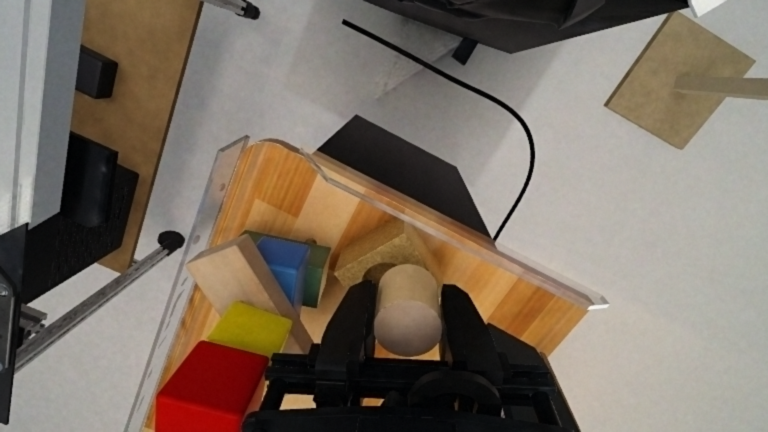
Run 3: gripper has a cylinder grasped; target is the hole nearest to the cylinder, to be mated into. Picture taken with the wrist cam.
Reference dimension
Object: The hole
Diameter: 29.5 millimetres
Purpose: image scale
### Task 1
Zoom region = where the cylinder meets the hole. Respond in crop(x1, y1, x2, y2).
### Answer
crop(350, 200, 540, 390)
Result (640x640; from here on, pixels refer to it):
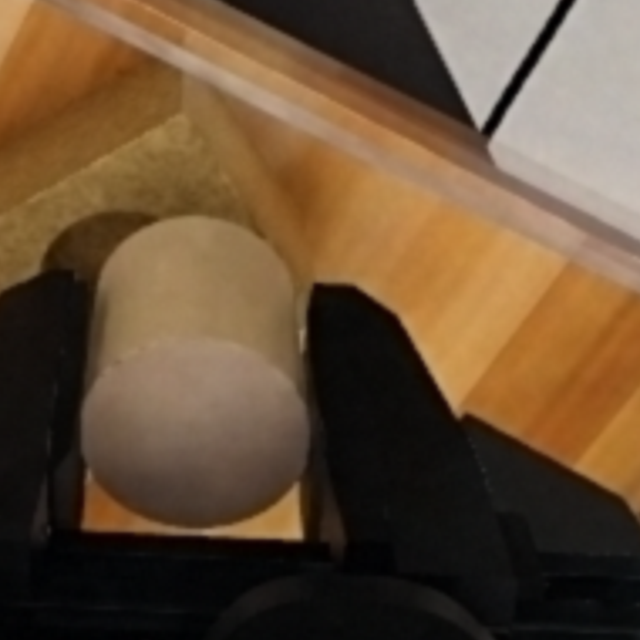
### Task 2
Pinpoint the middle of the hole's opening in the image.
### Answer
[123, 286]
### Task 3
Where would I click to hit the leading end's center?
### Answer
[194, 302]
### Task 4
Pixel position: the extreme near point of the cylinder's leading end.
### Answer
[199, 215]
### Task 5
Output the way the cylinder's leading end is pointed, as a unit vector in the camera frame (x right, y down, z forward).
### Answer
[0.06, -0.37, 0.93]
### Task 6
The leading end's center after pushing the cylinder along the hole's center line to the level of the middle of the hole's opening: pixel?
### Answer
[193, 199]
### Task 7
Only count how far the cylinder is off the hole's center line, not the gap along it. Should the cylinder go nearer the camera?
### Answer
No
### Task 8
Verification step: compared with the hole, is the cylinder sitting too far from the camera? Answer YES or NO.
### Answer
NO
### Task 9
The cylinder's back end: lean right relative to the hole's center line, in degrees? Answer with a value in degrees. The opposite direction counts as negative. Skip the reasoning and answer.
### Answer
0
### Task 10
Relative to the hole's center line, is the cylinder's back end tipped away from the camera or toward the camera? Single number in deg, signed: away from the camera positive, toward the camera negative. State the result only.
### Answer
0
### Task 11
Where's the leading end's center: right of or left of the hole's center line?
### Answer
right
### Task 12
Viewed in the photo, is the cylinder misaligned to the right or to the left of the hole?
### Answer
Right
